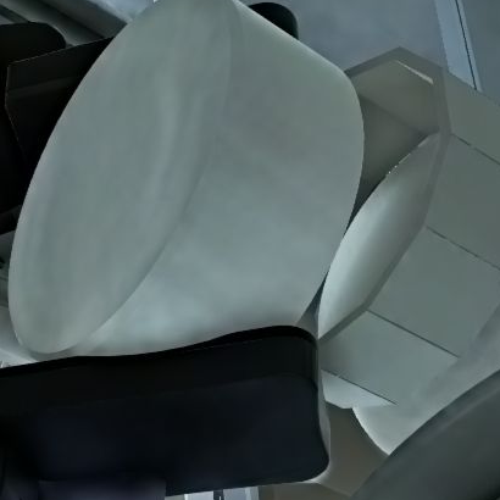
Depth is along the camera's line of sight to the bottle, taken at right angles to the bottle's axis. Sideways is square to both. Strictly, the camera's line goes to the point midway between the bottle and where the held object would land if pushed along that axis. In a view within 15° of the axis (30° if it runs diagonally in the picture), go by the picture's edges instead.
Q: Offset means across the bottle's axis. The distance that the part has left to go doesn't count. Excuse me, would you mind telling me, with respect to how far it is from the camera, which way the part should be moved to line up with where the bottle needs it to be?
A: Nearer the camera
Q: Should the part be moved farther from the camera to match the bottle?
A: No
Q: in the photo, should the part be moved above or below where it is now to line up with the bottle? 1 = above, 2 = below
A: 1
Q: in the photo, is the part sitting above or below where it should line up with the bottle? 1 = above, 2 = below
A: 2
